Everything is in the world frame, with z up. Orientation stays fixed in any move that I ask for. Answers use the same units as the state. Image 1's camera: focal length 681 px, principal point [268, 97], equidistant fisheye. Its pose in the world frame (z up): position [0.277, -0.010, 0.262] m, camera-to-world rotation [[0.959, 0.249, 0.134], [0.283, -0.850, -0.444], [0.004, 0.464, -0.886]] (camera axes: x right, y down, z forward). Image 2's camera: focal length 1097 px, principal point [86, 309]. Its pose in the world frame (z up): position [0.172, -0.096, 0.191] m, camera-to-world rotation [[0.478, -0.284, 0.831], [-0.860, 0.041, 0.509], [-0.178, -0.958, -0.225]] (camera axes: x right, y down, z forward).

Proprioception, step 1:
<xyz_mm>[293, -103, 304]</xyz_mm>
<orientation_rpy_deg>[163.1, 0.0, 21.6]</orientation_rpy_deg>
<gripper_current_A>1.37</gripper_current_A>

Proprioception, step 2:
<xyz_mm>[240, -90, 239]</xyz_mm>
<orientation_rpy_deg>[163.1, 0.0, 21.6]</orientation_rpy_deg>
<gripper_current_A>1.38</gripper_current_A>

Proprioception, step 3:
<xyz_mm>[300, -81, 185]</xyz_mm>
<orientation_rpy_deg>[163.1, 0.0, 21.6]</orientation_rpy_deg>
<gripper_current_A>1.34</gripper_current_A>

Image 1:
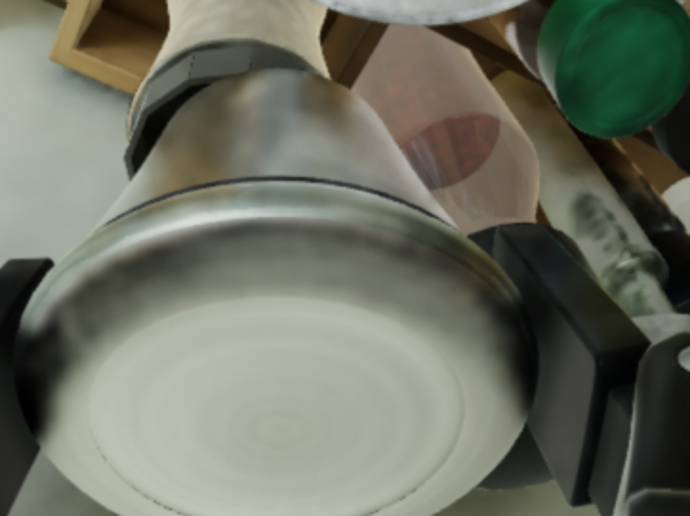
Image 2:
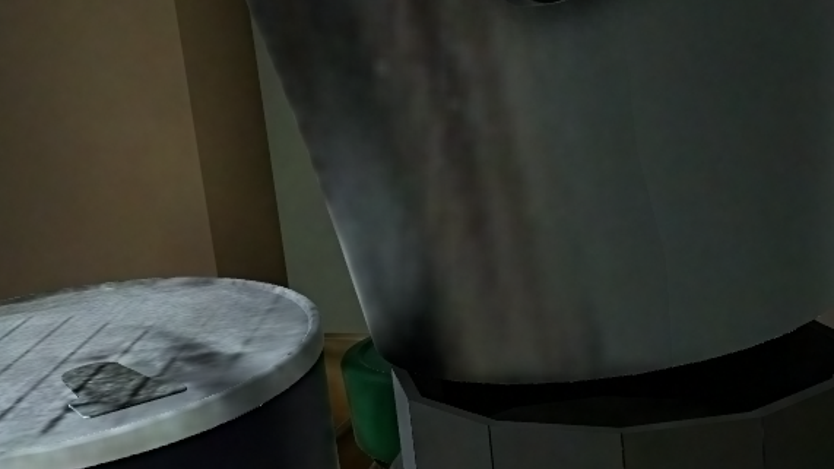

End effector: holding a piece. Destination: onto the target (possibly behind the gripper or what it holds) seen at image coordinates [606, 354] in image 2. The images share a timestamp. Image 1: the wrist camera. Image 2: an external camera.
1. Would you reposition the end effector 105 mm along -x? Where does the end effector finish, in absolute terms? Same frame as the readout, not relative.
[195, -81, 185]
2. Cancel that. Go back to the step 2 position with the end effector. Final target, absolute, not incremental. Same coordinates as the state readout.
[240, -90, 239]
